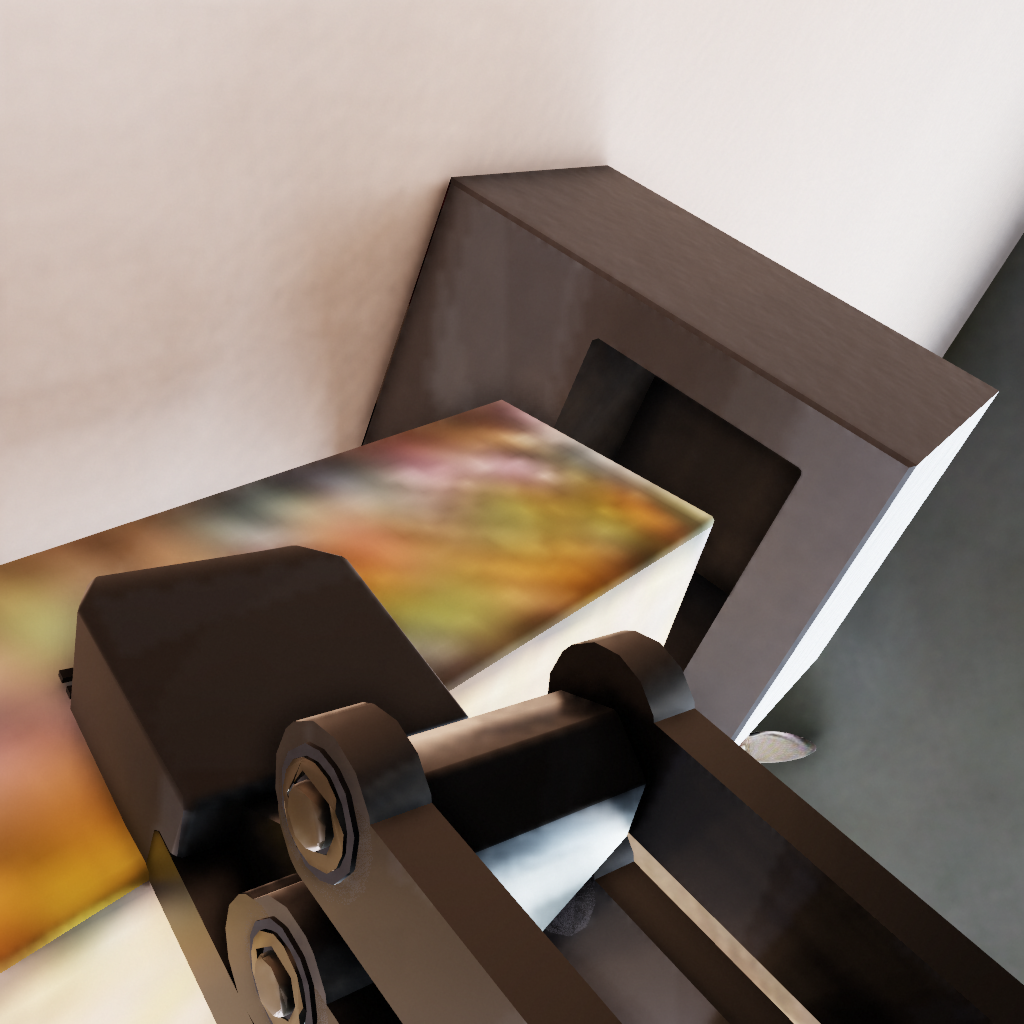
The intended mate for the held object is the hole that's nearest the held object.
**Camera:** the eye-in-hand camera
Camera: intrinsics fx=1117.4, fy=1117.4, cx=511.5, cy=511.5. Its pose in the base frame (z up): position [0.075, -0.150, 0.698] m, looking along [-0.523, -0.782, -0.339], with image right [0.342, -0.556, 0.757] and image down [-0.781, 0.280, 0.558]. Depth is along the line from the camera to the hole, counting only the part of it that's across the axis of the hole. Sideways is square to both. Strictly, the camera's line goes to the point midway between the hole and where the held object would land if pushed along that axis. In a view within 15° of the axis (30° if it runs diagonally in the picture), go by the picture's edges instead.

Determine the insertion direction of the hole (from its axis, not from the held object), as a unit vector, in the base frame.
[0.00, -1.00, 0.00]
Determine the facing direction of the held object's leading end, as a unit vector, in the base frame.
[0.01, -1.00, 0.03]
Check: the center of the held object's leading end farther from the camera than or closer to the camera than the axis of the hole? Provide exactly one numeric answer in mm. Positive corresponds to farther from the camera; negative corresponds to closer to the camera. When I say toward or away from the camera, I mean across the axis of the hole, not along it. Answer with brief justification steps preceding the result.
Leading end at (560, 581), hole at (635, 515)
Gap along the axis ≈ 15.4 mm
Pushed straight in, it lands at (625, 540)
Its miss has a component of 21.9 px farther from the camera
Scale that way ≈ 6.84 px/mm
Offset = 21.9 / 6.84 = 3.2 mm
Final answer: +3.2
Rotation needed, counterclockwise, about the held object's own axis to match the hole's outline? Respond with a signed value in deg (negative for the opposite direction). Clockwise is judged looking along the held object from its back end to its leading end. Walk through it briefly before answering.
Across its leading end, its midline runs from (464, 521) to (666, 647)
Matched to the hole, that would run from (468, 509) to (660, 659)
So it's rolled about 7° counterclockwise
Final answer: -7
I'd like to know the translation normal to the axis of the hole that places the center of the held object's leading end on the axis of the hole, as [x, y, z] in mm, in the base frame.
[3.7, 0.0, -0.3]
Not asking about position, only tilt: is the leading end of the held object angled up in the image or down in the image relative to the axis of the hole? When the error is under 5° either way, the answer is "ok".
ok
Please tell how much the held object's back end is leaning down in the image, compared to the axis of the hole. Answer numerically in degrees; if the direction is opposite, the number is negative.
-1
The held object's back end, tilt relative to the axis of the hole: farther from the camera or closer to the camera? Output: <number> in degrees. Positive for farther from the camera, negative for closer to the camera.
+1
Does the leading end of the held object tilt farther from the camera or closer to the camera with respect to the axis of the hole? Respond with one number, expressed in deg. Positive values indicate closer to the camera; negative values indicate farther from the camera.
+1
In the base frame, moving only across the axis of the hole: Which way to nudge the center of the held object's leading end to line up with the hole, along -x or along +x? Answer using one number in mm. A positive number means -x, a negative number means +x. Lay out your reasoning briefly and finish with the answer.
Move down in the image ≈ -1.9 mm, along [-0.45, 0.00, 0.89]
Move farther from the camera ≈ -3.2 mm, along [-0.89, 0.00, -0.45]
x: -1.9 × -0.45 + -3.2 × -0.89 = 3.7 mm
Final answer: -3.7
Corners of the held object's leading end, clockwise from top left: (497, 397), (717, 518), (621, 760), (434, 631)
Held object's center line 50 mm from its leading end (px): (207, 784)
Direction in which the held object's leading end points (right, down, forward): [0.58, -0.27, 0.77]
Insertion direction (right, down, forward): [0.56, -0.28, 0.78]
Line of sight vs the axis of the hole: 33°
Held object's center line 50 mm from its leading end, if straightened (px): (222, 794)
